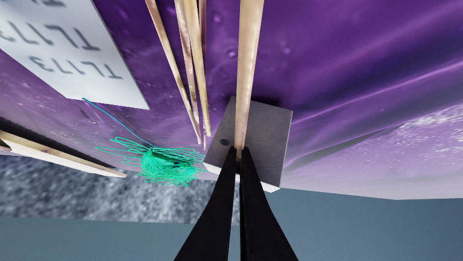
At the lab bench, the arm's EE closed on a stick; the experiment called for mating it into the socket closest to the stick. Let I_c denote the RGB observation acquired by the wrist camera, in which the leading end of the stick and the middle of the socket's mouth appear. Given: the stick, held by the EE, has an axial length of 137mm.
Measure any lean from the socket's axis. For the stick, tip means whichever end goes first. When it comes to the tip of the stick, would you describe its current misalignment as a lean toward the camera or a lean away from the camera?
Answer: Toward

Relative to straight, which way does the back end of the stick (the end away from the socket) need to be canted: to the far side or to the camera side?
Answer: Camera side

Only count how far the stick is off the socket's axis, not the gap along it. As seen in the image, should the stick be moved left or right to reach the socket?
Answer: Left

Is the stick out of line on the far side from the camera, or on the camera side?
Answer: On the camera side, 11 mm.

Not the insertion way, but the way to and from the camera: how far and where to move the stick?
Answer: 11 mm farther from the camera
